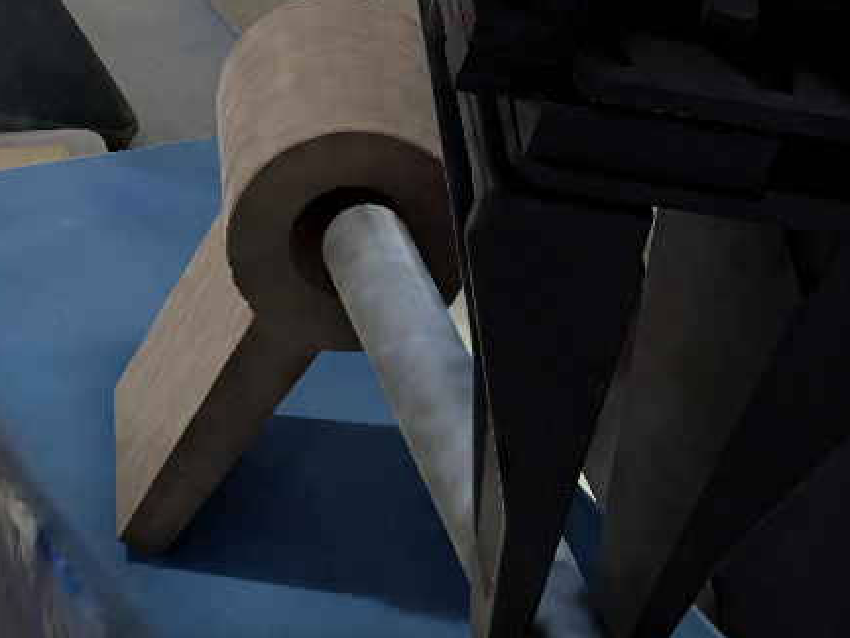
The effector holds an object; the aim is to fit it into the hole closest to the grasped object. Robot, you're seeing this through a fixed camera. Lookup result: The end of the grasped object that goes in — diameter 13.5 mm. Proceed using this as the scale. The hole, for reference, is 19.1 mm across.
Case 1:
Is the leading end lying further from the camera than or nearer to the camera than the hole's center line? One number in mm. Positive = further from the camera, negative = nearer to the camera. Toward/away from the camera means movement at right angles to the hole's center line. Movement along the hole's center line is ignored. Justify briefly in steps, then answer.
Leading end at [364, 243], hole at [351, 242]
Gap along the axis ≈ 4.7 mm
Pushed straight in, it lands at [362, 229]
Its miss has a component of 11.2 px nearer to the camera
Scale that way ≈ 5.85 px/mm
Offset = 11.2 / 5.85 = 1.9 mm
Answer: -1.9

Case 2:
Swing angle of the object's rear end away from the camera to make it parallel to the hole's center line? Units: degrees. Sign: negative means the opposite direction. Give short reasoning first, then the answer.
Leading end at [364, 243]
50 mm back along its center line: [422, 363]
If it were straight, that would be at [382, 396]
The difference has a component of 26.6 px nearer to the camera
At about 6.15 px/mm, that's 26.6 / 6.15 = 4.3 mm
Its rear end leans asin(4.3 / 50) = 5° that way, so its leading end points further from the camera
Answer: 5

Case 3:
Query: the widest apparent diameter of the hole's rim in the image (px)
125

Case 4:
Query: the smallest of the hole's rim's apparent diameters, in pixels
111

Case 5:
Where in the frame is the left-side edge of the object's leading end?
[320, 250]

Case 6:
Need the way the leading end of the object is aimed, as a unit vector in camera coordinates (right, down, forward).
[-0.13, -0.35, 0.93]
